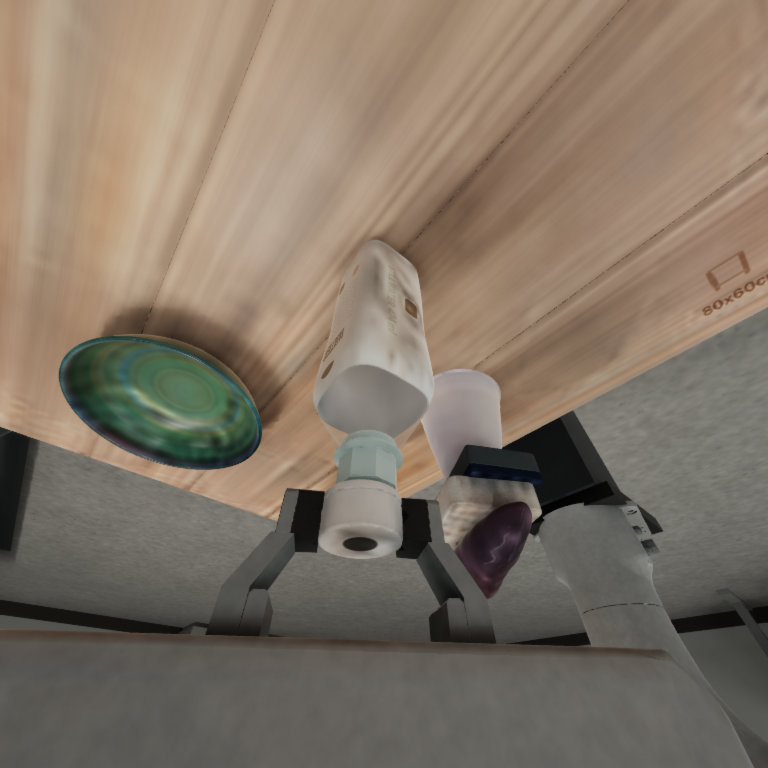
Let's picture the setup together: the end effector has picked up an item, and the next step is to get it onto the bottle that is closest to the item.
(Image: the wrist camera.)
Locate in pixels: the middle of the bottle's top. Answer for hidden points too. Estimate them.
(366, 492)
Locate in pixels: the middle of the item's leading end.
(362, 499)
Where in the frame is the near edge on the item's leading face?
(363, 478)
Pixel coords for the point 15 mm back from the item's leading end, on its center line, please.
(360, 537)
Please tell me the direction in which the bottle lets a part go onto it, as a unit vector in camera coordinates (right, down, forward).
[0.02, -0.67, 0.74]
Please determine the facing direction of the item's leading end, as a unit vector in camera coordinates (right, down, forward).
[0.00, -0.67, 0.74]
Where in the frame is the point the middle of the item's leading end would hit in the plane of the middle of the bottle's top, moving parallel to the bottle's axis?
(363, 492)
